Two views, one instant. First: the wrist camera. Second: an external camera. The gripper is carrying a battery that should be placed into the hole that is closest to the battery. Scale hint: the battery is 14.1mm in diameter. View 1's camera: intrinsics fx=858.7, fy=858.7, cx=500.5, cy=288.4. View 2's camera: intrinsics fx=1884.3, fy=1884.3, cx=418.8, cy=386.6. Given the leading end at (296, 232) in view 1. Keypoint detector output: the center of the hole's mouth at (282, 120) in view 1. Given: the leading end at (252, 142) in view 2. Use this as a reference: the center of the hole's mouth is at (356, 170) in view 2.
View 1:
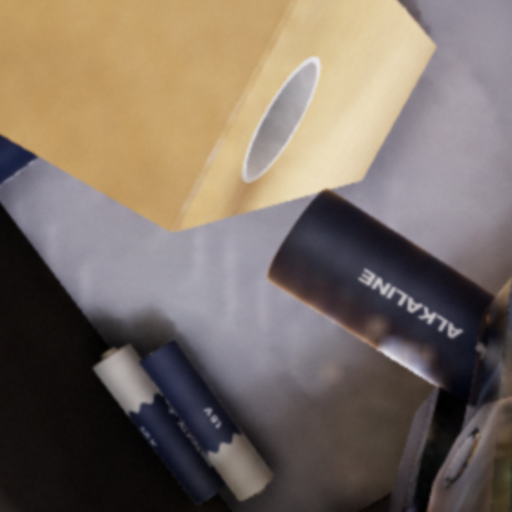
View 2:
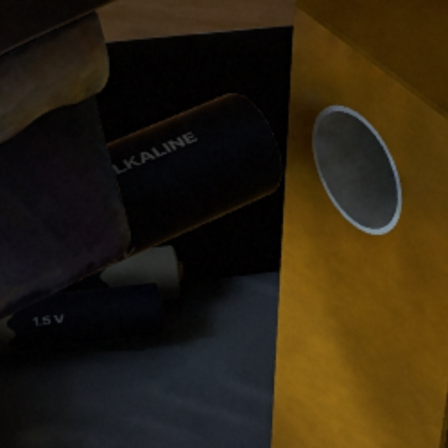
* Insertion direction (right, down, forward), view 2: [0.74, -0.42, 0.52]
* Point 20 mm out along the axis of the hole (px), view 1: (420, 202)
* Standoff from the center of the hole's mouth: 8.4 mm
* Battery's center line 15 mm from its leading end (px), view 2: (155, 184)
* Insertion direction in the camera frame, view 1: [-0.86, -0.51, -0.07]
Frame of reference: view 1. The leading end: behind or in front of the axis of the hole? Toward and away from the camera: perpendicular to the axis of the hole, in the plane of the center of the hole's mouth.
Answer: Behind
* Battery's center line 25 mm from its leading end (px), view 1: (460, 337)
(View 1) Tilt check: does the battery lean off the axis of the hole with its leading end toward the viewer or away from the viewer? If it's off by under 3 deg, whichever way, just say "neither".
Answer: neither
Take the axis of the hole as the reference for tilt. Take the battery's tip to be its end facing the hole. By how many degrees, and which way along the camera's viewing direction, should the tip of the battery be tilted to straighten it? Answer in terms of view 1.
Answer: 2° away from the camera
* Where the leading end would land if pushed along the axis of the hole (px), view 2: (301, 120)
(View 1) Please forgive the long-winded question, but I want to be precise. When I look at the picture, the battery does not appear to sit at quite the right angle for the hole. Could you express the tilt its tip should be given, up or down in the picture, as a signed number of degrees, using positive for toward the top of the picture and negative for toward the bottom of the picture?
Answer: -2°
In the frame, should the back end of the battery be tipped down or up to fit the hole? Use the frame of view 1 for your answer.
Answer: up
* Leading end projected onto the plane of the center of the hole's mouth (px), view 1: (238, 199)
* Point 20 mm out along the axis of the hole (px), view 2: (234, 228)
